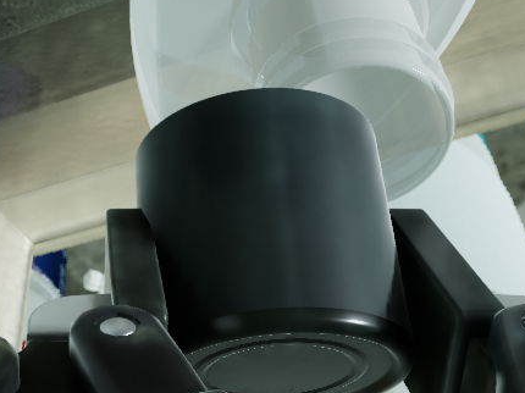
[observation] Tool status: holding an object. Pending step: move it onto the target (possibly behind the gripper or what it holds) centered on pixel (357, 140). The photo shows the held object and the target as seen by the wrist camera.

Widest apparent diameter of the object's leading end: 242 px
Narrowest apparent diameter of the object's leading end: 125 px
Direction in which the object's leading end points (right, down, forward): [0.00, -0.85, 0.52]
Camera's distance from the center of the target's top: 18.9 cm
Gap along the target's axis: 8 mm
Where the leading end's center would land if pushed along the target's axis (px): (248, 128)
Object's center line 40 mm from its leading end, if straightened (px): (277, 327)
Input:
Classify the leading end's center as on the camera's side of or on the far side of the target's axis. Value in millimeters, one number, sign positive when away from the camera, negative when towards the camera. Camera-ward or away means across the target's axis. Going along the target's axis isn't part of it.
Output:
-8
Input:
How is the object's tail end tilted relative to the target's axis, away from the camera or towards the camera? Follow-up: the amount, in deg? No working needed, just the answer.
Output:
Away, 19°
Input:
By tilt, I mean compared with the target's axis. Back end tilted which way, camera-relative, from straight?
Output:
Away from the camera.
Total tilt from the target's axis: 19°
